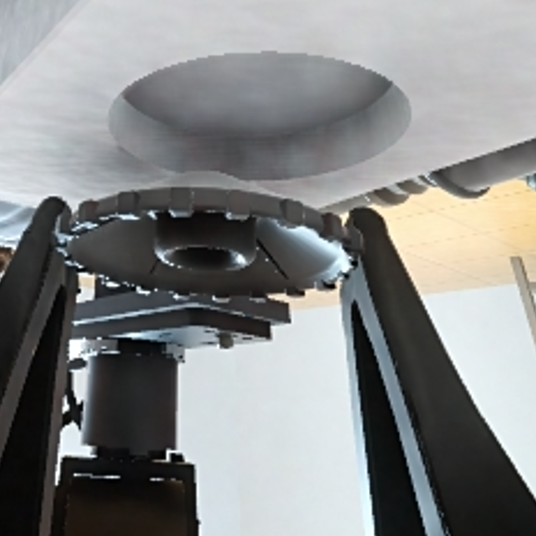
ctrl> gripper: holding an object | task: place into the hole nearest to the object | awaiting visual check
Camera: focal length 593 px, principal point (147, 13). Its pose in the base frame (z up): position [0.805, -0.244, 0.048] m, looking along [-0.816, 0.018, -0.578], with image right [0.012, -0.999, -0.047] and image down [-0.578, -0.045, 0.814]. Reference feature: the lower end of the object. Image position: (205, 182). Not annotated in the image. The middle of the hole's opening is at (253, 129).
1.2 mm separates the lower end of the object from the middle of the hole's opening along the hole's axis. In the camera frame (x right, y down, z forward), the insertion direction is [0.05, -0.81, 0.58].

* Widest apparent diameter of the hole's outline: 304 px
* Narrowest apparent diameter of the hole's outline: 129 px
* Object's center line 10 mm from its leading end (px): (205, 236)
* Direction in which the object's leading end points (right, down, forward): [0.07, -0.79, 0.61]
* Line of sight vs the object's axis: 68°
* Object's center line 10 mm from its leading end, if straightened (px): (206, 236)
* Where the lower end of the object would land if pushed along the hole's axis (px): (205, 175)

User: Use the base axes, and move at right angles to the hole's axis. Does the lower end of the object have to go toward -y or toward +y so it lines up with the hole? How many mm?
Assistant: 6 mm -y

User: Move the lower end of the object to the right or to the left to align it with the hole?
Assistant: Right

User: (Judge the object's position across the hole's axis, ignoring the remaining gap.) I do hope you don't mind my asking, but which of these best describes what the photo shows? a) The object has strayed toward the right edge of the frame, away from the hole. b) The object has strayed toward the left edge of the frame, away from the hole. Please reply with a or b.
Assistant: b

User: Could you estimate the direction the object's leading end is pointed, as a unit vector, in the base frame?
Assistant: [-0.04, -0.03, -1.00]

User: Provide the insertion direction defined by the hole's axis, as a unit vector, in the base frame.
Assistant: [0.00, 0.00, -1.00]

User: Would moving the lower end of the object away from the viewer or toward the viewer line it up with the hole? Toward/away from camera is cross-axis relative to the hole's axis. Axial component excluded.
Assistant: Toward

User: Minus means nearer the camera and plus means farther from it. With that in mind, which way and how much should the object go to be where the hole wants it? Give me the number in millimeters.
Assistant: -21 mm

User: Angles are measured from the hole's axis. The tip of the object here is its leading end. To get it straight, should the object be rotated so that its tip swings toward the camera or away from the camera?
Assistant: Toward the camera

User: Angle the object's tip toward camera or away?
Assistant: toward

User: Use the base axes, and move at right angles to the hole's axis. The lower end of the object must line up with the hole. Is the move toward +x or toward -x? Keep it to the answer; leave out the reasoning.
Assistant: +x

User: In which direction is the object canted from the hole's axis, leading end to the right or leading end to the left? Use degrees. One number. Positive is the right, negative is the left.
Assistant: +1

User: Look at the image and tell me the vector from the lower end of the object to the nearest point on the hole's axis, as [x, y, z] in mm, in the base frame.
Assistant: [21.6, -5.7, 0.0]
